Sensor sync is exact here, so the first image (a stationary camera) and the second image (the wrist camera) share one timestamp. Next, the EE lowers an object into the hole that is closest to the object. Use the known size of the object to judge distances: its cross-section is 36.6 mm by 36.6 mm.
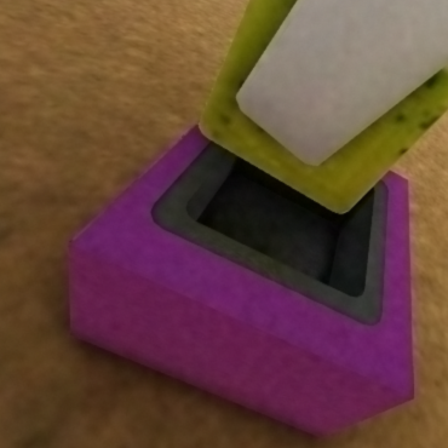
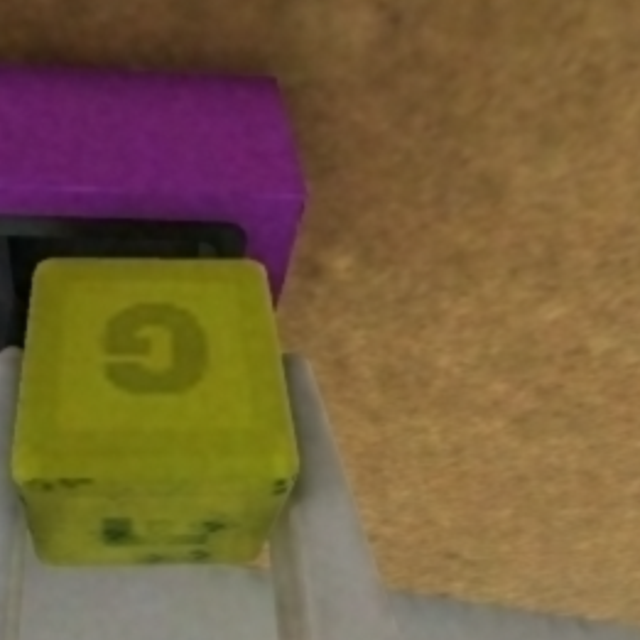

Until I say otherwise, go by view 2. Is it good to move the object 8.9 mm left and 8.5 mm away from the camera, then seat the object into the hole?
Not yet. Swing the object's back end 4.6° toward the camera, pivoting on its leading end. Then make that move, and push it straight in.
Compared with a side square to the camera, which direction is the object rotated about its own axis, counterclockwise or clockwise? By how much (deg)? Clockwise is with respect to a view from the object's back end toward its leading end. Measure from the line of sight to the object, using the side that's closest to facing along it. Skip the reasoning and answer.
Clockwise, 2.5°
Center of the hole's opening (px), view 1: (299, 195)
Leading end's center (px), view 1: (290, 139)
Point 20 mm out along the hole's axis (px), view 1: (338, 136)
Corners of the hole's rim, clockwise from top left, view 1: (253, 118), (375, 185), (363, 302), (179, 213)
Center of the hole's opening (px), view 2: (99, 317)
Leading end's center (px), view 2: (147, 320)
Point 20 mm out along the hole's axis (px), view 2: (94, 406)
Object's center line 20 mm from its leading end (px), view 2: (150, 423)
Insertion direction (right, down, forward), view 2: [-0.01, -0.71, 0.71]
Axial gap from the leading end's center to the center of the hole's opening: 7.7 mm
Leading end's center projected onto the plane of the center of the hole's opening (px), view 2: (147, 288)
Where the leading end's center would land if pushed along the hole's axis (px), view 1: (279, 160)
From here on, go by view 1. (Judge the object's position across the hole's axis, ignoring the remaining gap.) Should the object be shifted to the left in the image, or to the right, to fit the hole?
It should be shifted to the right.
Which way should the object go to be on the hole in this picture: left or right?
right
